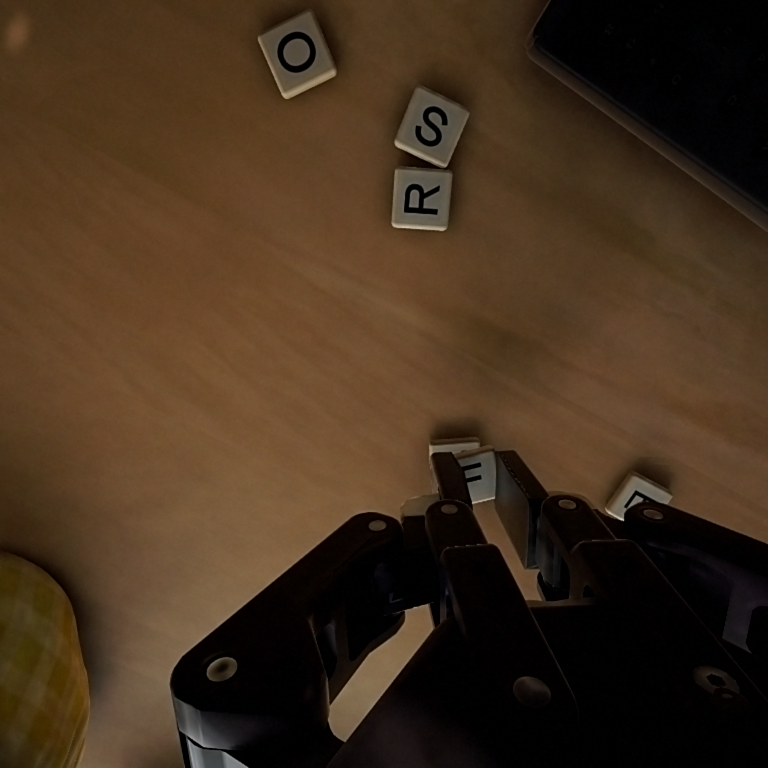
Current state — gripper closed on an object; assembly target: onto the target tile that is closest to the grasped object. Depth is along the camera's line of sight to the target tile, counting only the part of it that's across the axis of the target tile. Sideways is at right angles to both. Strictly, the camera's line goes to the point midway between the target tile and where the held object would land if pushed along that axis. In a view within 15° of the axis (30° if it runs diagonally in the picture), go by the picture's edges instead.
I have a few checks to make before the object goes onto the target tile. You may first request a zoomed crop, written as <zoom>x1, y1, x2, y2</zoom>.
<zoom>410, 380, 530, 500</zoom>
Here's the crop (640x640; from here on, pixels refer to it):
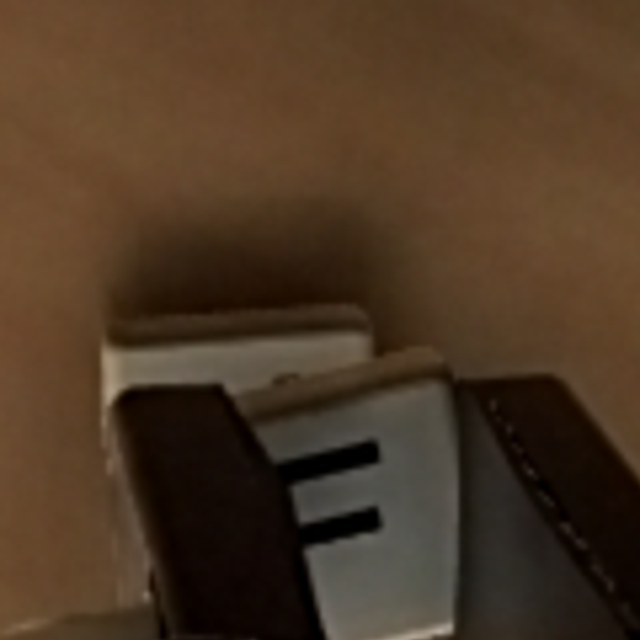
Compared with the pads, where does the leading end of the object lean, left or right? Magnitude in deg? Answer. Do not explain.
0°
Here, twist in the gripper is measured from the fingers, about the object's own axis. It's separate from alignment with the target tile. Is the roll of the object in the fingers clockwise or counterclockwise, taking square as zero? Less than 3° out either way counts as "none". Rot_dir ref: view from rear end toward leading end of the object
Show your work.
Across its leading end, its midline runs from (182, 536) to (464, 467)
Square in the fingers, that would run from (179, 507) to (467, 496)
So it's rolled about 13° counterclockwise
Answer: counterclockwise
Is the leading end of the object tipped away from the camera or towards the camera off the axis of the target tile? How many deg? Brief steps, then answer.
Leading end at (323, 502)
10 mm back along its center line: (356, 574)
If it were straight, that would be at (354, 569)
The difference has a component of 4.8 px away from the camera
At about 14.94 px/mm, that's 4.8 / 14.94 = 0.3 mm
Its rear end leans asin(0.3 / 10) = 2° that way, so its leading end points towards the camera
Answer: towards, 2°
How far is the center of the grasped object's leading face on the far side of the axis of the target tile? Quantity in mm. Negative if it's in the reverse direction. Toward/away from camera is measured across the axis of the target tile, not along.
-0.5
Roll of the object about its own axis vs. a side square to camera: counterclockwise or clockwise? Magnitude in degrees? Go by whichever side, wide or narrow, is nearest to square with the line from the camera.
clockwise, 10°
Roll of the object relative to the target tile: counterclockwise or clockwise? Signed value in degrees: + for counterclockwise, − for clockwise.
10
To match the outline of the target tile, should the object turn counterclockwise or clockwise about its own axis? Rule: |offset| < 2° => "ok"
clockwise
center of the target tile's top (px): (245, 455)
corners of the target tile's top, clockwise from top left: (103, 337), (377, 317), (383, 570), (116, 590)
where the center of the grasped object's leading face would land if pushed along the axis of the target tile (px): (290, 429)
